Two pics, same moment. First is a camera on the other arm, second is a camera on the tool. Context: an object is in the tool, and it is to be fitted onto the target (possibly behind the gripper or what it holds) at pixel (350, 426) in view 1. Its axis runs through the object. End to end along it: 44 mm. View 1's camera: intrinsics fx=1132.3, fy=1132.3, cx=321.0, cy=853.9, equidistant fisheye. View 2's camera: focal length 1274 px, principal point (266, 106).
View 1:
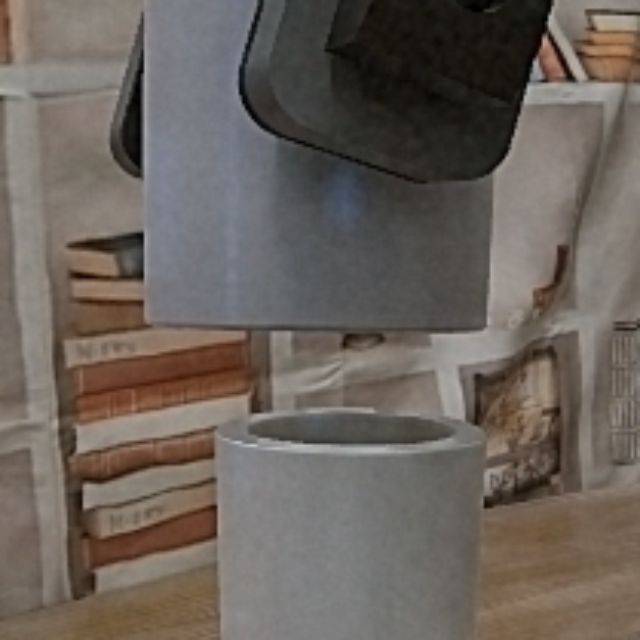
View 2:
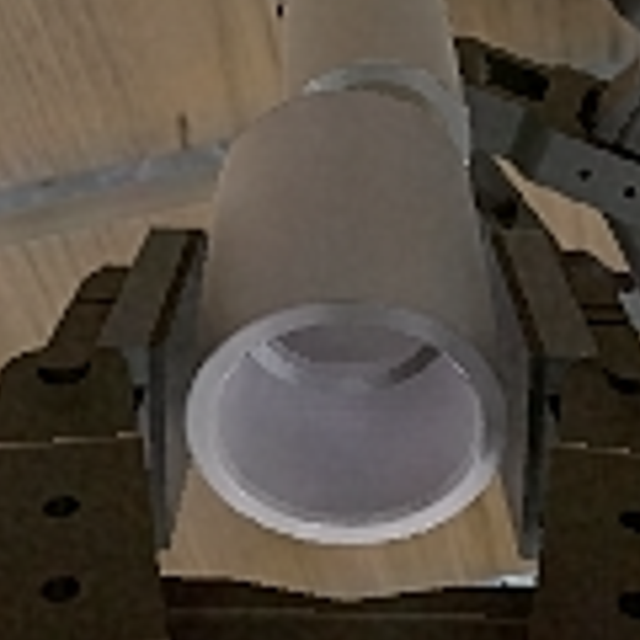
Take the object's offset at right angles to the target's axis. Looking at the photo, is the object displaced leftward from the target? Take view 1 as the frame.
Yes
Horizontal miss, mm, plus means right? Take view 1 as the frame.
-3.4 mm
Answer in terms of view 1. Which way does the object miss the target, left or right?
left
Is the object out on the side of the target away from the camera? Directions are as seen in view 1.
Yes
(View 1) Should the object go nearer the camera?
Yes
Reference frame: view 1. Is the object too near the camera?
No
